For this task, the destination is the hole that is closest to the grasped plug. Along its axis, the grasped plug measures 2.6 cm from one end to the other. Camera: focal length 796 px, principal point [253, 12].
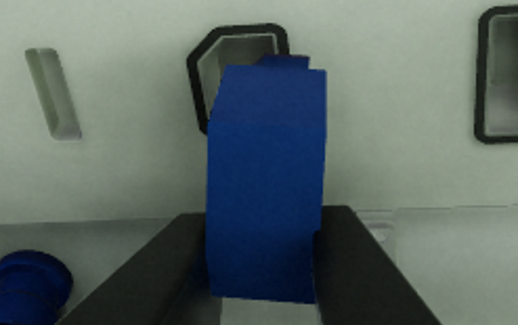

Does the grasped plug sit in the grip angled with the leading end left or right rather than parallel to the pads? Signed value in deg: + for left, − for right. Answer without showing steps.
0
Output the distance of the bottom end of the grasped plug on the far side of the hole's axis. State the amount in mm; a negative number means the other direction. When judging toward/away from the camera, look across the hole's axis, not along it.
0.3
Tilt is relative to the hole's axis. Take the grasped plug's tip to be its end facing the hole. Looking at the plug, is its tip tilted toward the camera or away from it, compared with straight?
away
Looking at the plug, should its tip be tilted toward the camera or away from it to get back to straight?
toward
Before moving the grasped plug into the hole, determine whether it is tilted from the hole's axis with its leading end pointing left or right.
Right
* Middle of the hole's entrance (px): [245, 94]
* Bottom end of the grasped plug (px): [277, 110]
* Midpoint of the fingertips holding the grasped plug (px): [280, 229]
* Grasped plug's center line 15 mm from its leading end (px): [270, 164]
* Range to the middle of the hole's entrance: 11.1 cm
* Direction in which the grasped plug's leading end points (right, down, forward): [0.08, -0.30, 0.95]
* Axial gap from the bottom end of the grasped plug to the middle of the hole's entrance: 2.6 mm
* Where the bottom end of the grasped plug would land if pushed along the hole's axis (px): [277, 99]
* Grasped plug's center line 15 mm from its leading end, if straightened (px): [272, 191]
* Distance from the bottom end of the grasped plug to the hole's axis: 4.6 mm
